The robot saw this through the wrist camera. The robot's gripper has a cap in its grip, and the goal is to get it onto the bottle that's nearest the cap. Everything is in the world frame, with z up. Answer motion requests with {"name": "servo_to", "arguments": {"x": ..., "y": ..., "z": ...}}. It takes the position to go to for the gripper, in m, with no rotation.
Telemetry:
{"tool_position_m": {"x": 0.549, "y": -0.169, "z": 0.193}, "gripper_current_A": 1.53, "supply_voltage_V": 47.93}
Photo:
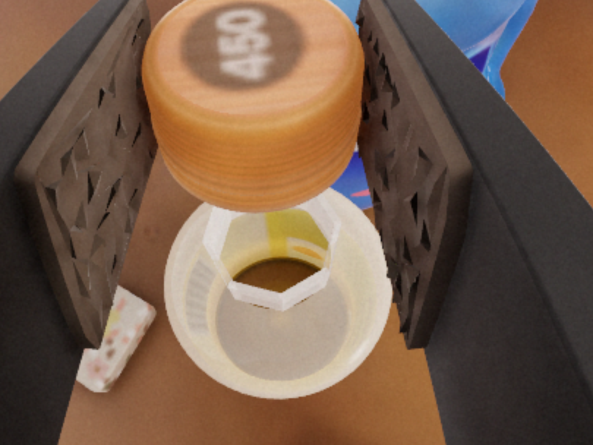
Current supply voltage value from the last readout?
47.93 V
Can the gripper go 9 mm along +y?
{"name": "servo_to", "arguments": {"x": 0.549, "y": -0.160, "z": 0.193}}
